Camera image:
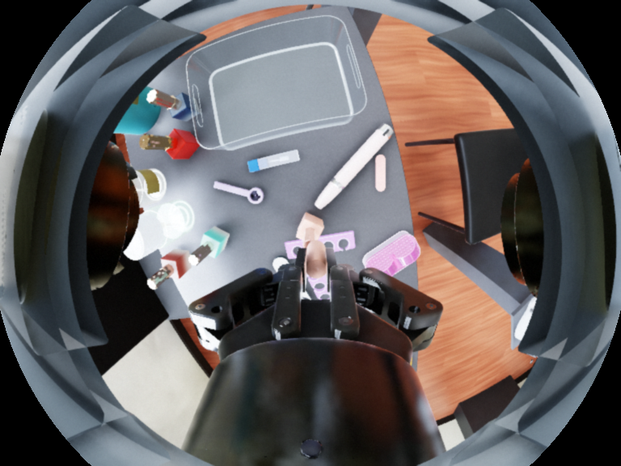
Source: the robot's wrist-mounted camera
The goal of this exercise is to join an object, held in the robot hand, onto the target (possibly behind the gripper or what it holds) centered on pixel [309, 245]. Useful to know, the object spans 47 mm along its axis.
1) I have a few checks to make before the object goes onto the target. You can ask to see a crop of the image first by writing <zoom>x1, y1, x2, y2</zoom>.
<zoom>270, 190, 370, 290</zoom>
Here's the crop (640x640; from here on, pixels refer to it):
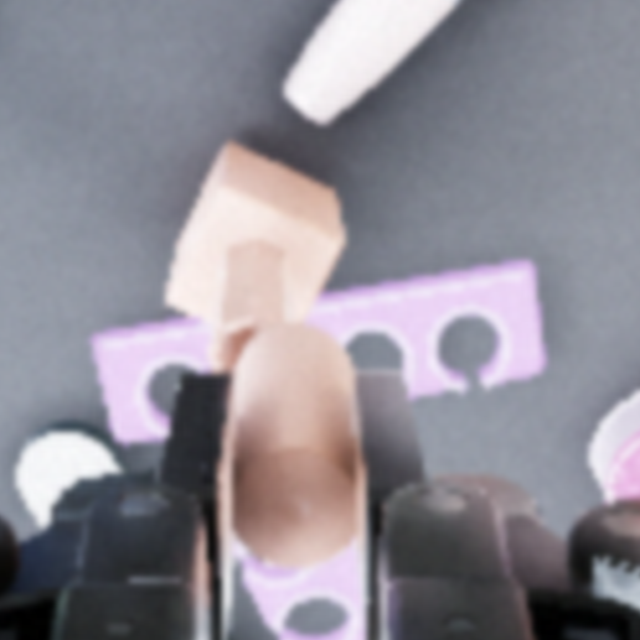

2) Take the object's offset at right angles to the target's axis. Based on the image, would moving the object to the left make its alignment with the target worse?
No

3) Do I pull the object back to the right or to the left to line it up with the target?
left

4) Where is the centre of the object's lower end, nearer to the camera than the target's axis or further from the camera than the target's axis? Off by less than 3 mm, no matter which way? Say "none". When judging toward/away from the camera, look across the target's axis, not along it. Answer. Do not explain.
none

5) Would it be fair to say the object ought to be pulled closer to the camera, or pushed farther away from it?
pulled
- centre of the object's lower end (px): (294, 378)
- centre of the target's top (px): (252, 357)
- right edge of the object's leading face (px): (353, 377)
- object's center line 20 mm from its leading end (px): (294, 427)
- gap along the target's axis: 4.2 mm
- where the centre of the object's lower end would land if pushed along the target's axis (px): (293, 368)
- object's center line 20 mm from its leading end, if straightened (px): (297, 431)
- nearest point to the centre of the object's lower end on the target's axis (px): (252, 367)
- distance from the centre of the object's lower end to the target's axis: 6.7 mm
